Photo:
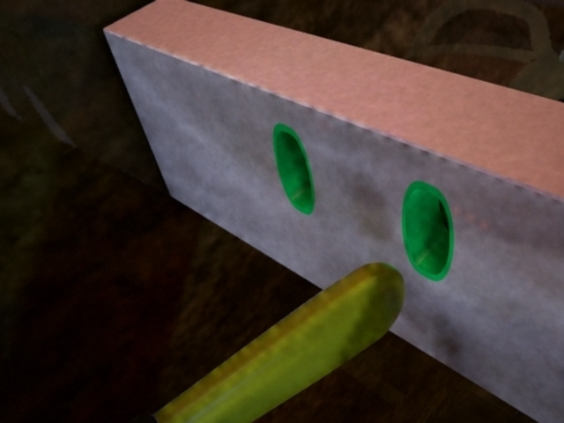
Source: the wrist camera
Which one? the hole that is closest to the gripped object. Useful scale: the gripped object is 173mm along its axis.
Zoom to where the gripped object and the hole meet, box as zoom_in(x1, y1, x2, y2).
zoom_in(180, 83, 520, 423)
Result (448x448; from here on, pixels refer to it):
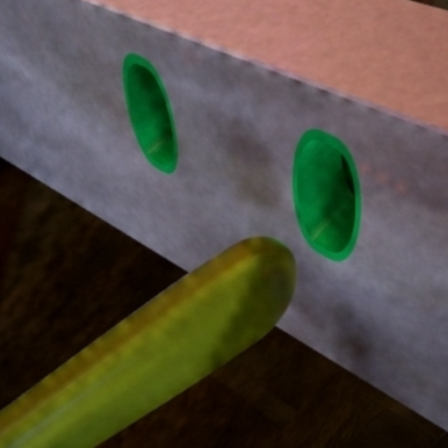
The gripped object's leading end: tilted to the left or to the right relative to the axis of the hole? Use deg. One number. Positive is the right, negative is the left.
12
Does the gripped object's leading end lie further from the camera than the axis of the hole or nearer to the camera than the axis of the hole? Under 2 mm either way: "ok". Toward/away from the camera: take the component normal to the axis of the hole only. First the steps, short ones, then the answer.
Leading end at x=293, y=262, hole at x=325, y=199
Gap along the axis ≈ 9.1 mm
Pushed straight in, it lands at x=323, y=229
Its miss has a component of 23.1 px further from the camera
Scale that way ≈ 3.37 px/mm
Offset = 23.1 / 3.37 = 6.9 mm
So: Further
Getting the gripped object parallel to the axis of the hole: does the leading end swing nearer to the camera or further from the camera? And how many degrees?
8° further
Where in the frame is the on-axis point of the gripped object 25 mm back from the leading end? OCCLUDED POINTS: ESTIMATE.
x=170, y=344
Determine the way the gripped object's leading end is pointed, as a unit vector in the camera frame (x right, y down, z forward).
[0.83, -0.48, 0.27]
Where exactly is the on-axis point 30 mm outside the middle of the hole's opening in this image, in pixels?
x=210, y=321
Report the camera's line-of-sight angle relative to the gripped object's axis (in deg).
68
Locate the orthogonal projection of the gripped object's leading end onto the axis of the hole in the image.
x=293, y=233
